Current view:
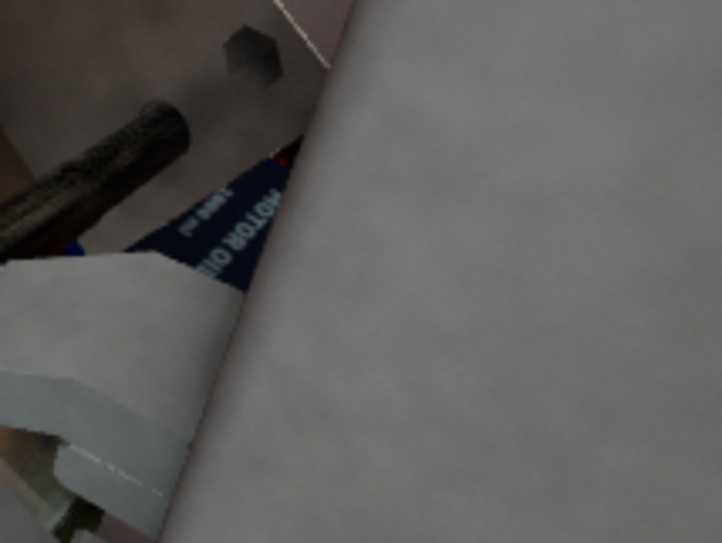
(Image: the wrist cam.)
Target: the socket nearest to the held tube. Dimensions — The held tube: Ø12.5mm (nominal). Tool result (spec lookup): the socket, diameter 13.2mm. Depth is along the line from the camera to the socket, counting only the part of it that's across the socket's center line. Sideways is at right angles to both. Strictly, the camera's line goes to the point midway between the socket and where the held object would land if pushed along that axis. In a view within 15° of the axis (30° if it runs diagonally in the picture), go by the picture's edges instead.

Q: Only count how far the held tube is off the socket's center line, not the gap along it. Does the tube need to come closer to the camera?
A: No.
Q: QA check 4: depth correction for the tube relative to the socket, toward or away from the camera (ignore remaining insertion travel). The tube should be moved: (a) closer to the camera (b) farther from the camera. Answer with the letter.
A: b
